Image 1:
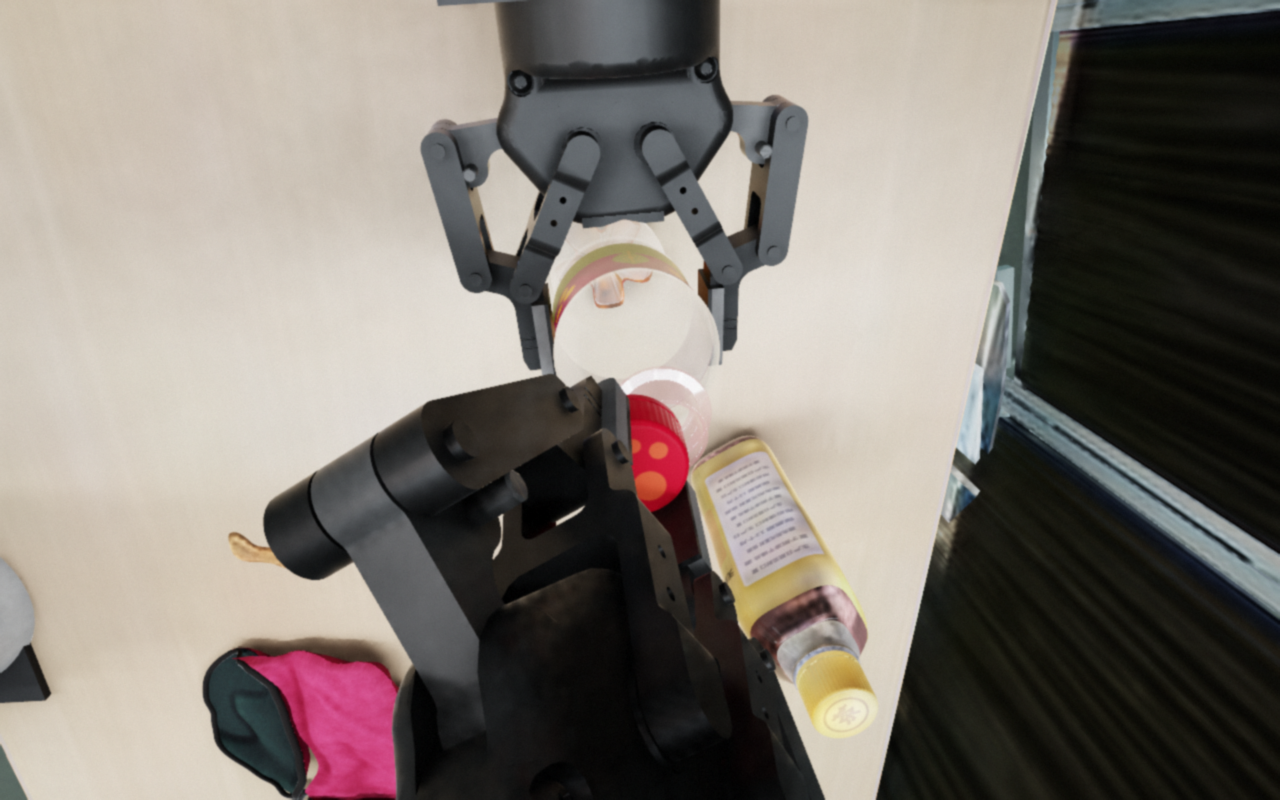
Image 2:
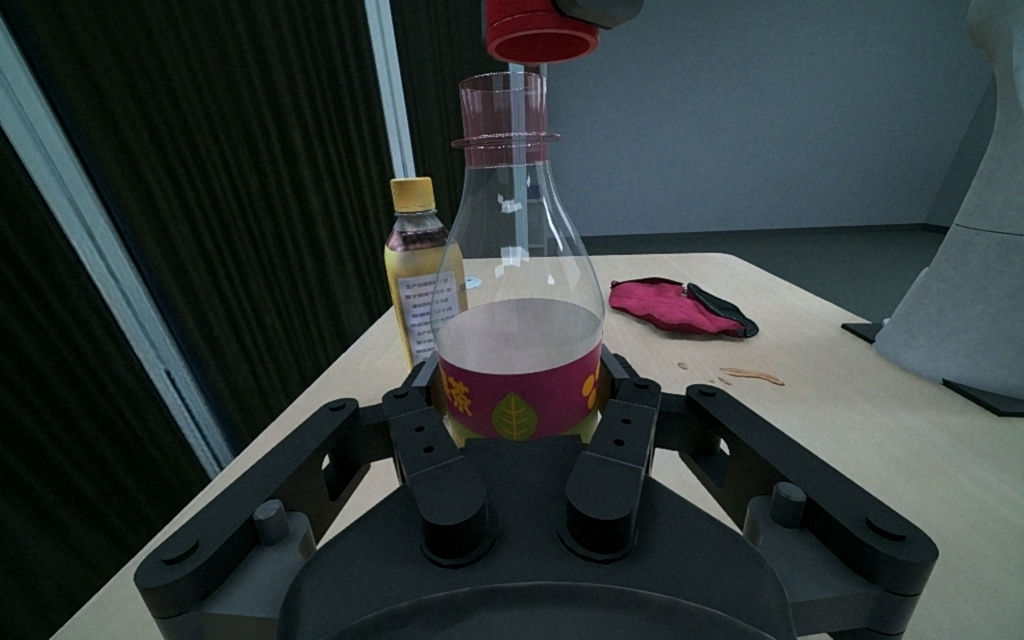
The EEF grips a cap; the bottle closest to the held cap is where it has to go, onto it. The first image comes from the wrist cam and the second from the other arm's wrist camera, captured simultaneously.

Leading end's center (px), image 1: (630, 442)
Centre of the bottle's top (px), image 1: (666, 438)
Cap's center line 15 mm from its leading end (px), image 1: (634, 468)
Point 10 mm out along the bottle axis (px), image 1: (671, 455)
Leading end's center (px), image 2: (542, 49)
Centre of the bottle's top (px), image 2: (502, 82)
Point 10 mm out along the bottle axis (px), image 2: (500, 37)
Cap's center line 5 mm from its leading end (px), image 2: (542, 25)
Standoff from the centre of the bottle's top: 6 mm
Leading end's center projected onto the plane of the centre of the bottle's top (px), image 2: (542, 77)
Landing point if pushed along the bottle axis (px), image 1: (628, 432)

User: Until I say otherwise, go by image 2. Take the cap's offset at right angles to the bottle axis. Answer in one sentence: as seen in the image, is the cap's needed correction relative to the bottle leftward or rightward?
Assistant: Its needed correction is leftward.

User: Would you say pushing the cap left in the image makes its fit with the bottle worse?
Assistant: No

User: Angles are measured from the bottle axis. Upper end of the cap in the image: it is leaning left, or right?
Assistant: right

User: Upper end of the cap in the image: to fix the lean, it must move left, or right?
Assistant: left

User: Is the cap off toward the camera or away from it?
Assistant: toward

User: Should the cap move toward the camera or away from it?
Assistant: away
